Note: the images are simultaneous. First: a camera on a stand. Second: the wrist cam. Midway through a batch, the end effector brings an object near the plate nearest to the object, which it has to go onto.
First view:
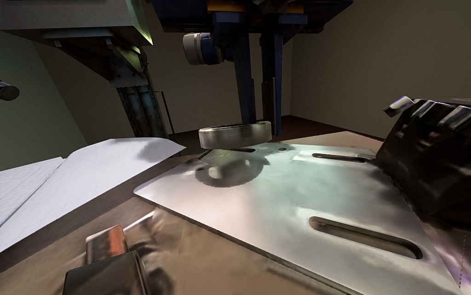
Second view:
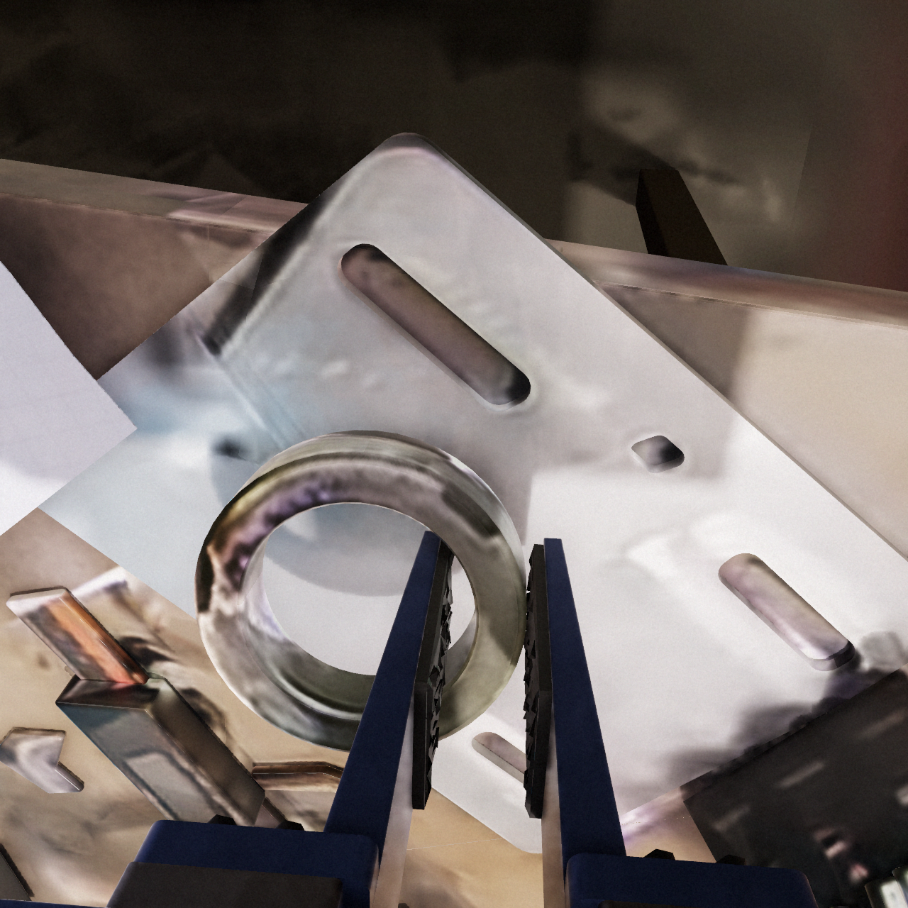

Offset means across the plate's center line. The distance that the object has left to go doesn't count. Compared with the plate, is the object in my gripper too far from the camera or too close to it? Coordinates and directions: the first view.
It's too far from the camera.
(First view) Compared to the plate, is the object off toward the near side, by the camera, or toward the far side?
Toward the far side, 6.8 mm.
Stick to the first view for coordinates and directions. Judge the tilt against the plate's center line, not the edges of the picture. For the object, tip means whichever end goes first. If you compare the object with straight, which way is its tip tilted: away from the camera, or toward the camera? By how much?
Toward the camera, 12 degrees
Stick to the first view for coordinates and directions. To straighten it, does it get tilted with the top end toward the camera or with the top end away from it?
Top toward
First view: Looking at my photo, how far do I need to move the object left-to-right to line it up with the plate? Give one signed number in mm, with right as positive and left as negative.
+27.5 mm
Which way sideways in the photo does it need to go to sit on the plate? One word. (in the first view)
right
